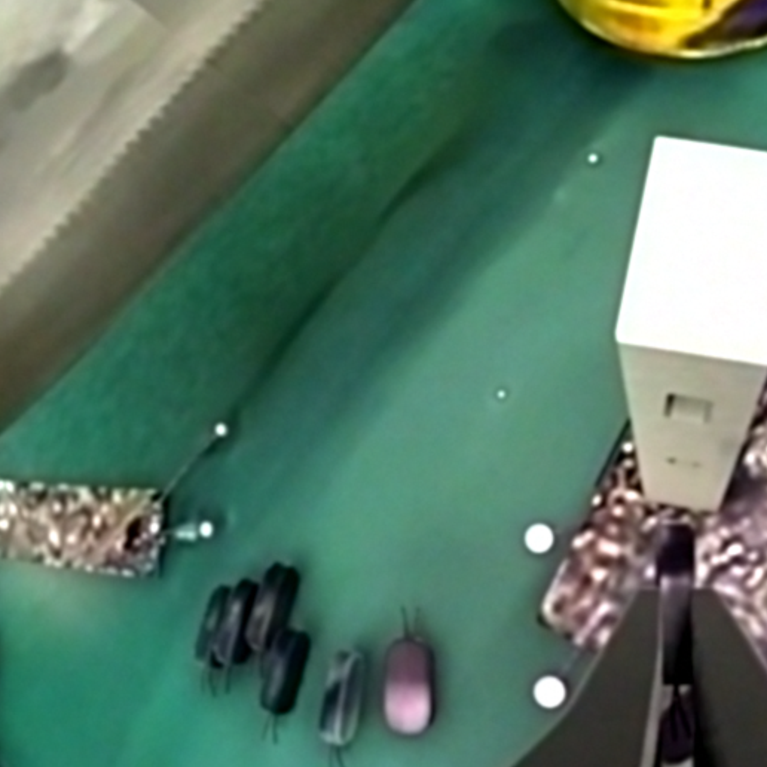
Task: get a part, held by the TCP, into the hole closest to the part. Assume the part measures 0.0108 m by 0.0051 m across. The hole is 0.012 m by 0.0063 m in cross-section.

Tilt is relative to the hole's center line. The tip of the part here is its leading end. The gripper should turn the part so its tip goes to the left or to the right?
So the tip goes to the right.

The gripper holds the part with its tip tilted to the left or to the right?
The tip is tilted to the left.

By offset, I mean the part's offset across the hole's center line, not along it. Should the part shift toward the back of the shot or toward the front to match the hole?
Toward the front

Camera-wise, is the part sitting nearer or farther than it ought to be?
farther

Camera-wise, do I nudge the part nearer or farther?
nearer

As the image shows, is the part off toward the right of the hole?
Yes

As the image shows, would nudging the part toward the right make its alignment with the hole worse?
Yes

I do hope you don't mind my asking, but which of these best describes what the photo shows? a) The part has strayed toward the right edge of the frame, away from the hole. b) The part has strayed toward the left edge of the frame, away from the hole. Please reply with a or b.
a
